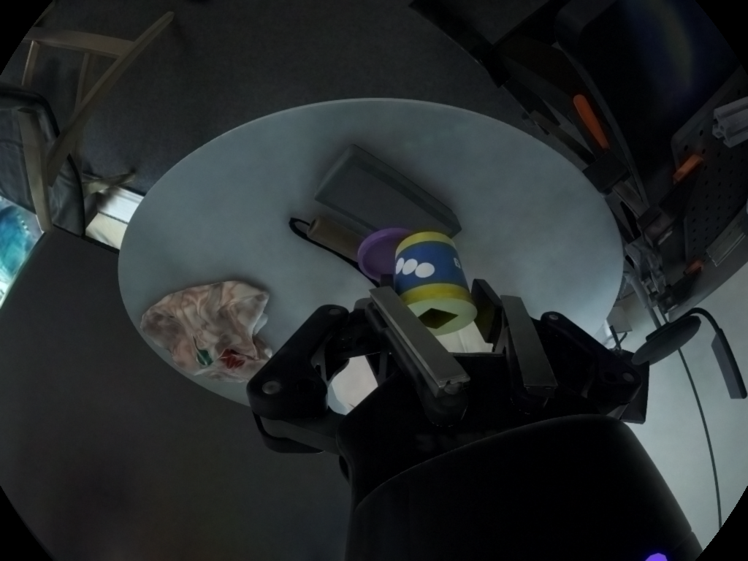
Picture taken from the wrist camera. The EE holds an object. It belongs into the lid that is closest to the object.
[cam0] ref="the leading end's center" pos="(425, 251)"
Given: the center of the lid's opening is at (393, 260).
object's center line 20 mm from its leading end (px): (429, 277)
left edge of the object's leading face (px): (395, 254)
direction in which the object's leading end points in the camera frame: [0.00, -0.83, 0.56]
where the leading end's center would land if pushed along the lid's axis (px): (421, 235)

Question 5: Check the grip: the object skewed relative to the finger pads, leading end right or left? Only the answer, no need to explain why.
left

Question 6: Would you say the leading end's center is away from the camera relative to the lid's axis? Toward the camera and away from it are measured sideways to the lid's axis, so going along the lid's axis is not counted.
no

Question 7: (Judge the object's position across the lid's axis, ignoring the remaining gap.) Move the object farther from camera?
Yes

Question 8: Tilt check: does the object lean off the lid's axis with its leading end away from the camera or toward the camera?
toward

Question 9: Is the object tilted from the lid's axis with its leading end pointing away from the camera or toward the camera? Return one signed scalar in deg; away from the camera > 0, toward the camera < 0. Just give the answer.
-6
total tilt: 6°
